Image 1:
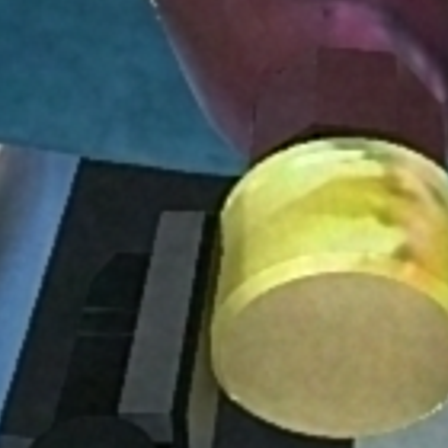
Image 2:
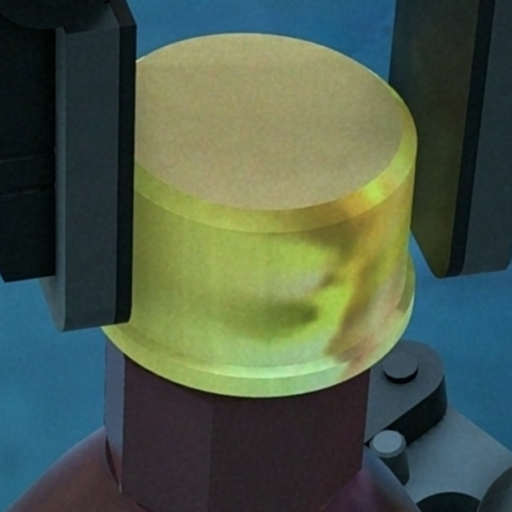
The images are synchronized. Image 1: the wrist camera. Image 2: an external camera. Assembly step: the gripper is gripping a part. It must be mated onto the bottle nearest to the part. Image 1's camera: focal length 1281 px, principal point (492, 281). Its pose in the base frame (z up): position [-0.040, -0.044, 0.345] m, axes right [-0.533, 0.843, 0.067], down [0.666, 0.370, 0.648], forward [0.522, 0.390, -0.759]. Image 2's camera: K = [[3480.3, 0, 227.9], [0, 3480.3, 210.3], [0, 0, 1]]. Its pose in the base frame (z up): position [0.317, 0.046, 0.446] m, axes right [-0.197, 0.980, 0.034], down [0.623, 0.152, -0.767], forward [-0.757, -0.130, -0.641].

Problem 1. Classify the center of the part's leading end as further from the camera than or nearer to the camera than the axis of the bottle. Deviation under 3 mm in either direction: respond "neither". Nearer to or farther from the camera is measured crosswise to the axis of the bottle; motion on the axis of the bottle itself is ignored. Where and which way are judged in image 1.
neither
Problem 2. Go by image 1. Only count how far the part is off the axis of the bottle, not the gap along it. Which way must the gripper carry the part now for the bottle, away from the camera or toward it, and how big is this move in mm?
Toward the camera, 1.6 mm.
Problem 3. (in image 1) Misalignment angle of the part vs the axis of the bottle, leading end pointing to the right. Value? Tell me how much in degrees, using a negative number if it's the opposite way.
-1
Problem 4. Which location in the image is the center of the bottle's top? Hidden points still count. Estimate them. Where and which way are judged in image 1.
(346, 209)
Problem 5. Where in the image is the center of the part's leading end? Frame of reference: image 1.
(348, 238)
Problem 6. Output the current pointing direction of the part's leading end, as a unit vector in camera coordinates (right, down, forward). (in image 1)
[-0.08, -0.65, 0.75]
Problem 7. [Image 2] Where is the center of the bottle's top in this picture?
(240, 313)
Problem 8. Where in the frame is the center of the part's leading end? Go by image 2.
(250, 291)
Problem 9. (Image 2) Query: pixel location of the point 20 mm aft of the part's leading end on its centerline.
(261, 138)
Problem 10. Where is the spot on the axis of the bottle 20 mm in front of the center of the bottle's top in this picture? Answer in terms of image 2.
(247, 162)
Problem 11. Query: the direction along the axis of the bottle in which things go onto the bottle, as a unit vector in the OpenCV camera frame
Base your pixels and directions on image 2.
[-0.03, 0.77, 0.64]
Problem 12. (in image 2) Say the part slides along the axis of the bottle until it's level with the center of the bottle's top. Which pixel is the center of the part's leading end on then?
(248, 323)
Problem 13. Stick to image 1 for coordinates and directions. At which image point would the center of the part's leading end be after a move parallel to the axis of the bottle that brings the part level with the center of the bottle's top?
(349, 218)
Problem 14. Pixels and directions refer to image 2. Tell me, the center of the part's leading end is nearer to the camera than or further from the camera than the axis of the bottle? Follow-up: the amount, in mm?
Nearer, 1.4 mm
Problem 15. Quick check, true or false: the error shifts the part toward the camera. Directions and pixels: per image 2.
True
